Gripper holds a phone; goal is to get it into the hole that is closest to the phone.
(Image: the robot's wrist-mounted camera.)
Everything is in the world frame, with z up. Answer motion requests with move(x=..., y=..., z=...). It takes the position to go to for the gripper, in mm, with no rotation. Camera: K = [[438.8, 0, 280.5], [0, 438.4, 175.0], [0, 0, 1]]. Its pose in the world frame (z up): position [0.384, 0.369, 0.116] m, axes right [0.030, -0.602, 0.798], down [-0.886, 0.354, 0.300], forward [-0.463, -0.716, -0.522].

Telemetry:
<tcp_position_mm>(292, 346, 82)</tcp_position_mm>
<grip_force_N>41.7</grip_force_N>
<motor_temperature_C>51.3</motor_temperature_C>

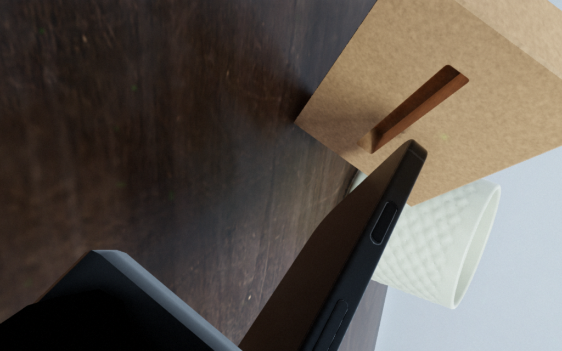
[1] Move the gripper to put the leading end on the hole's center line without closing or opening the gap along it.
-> move(x=312, y=359, z=89)
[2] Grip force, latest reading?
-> 41.7 N
